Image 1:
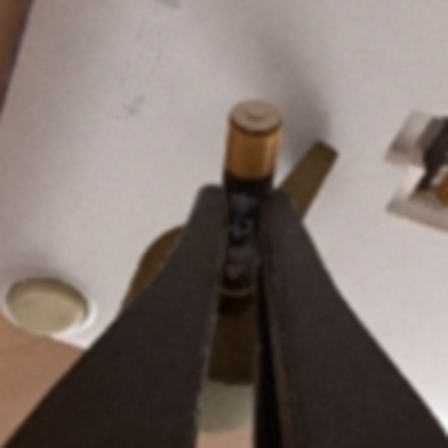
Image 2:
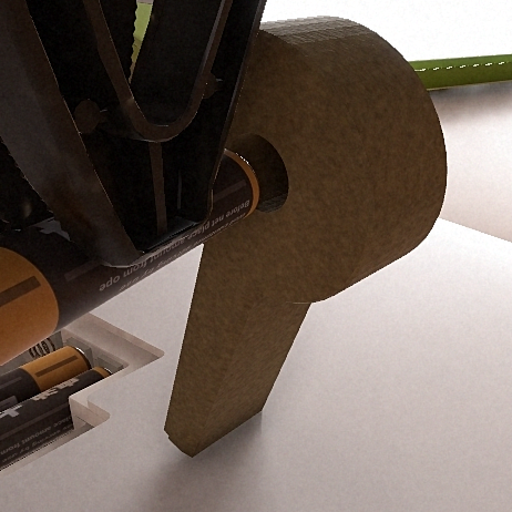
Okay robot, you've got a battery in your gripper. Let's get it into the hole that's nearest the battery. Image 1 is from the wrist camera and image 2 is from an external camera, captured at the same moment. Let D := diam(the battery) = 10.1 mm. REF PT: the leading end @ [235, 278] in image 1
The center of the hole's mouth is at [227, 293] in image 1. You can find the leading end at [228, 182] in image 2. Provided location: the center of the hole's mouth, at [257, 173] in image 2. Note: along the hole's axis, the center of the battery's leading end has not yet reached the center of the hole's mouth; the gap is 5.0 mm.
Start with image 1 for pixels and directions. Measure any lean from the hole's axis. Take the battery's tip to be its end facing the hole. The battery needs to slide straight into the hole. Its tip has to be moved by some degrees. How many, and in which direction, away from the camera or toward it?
5 degrees, toward the camera.
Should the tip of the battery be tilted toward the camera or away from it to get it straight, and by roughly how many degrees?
Toward the camera, 5°
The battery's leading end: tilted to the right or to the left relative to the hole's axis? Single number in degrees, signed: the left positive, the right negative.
-14
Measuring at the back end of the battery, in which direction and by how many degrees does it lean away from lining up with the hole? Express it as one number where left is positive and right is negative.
+14°
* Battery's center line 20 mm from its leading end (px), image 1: [244, 209]
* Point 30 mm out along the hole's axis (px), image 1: [278, 196]
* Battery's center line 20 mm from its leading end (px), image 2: [114, 241]
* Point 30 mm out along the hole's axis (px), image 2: [31, 247]
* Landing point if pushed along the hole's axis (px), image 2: [258, 172]
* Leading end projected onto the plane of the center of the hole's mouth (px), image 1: [227, 293]
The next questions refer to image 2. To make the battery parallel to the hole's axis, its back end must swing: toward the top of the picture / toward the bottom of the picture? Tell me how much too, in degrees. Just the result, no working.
6° up
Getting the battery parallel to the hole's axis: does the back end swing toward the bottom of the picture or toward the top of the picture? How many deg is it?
6° up
